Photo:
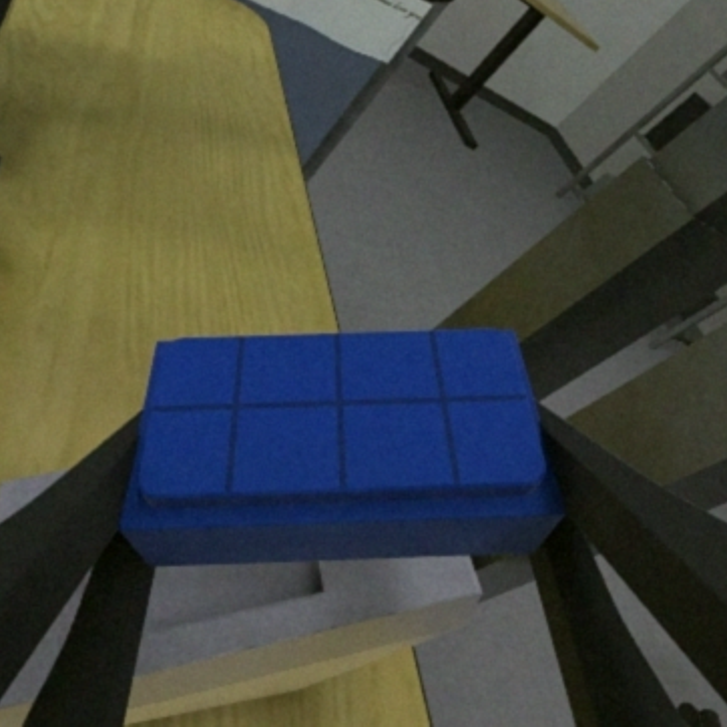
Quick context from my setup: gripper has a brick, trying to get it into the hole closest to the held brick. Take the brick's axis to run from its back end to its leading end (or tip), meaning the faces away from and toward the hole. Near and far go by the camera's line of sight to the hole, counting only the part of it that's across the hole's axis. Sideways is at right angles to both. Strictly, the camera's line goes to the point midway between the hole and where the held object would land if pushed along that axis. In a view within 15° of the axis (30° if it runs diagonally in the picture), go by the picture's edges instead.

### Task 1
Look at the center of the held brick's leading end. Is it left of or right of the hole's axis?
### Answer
right

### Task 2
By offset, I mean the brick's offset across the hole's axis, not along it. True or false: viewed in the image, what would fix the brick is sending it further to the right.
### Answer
False

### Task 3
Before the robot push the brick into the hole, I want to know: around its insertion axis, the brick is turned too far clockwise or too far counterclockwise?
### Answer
Too far clockwise

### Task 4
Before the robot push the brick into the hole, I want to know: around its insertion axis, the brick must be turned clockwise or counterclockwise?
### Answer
Counterclockwise

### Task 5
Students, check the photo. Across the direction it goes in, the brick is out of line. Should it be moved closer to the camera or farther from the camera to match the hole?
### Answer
Farther
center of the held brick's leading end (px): (339, 465)
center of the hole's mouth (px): (193, 548)
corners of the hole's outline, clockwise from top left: (73, 509), (303, 463), (325, 591), (57, 653)
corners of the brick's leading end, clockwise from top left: (177, 393), (494, 383), (534, 553), (149, 567)
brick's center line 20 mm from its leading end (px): (339, 415)
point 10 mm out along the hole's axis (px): (186, 534)
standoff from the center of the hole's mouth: 72 mm
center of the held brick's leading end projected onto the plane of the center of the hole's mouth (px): (341, 591)
